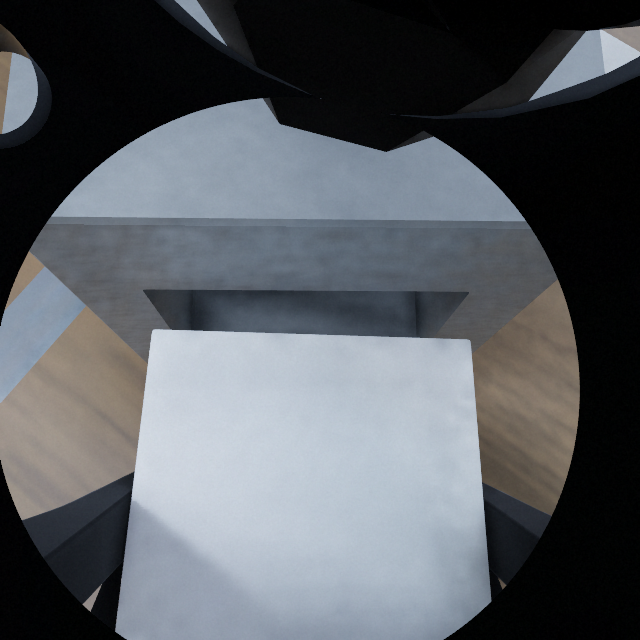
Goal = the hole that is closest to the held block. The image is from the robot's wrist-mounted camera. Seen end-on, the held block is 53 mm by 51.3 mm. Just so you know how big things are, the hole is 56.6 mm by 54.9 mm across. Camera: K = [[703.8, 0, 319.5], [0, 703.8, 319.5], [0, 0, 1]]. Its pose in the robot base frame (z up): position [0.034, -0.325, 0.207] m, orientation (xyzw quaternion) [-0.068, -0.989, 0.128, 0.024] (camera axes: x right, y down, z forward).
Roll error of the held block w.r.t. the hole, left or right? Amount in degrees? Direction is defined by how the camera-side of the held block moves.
right, 1°
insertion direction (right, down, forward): [0.00, -0.97, 0.26]
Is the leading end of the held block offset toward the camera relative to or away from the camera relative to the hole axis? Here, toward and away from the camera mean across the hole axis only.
toward
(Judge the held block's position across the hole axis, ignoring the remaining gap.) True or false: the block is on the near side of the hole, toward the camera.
True
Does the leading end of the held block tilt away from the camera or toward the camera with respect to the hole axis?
away
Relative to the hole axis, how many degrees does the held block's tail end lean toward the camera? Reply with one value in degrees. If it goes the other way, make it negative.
9
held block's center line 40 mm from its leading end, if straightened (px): [307, 596]
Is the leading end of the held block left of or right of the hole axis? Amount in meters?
right, 0.0005 m
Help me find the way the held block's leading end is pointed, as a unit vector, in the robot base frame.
[-0.16, -0.97, -0.16]
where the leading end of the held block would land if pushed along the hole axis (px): [308, 323]
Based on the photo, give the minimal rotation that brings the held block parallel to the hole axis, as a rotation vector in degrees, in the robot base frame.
[-9, 1, 1]
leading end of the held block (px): [307, 381]
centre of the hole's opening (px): [305, 329]
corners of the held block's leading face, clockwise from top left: [151, 325], [471, 335], [417, 421], [189, 415]
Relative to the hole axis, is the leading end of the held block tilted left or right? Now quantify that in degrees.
right, 1°
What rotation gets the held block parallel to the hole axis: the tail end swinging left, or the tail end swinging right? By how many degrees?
right, 1°
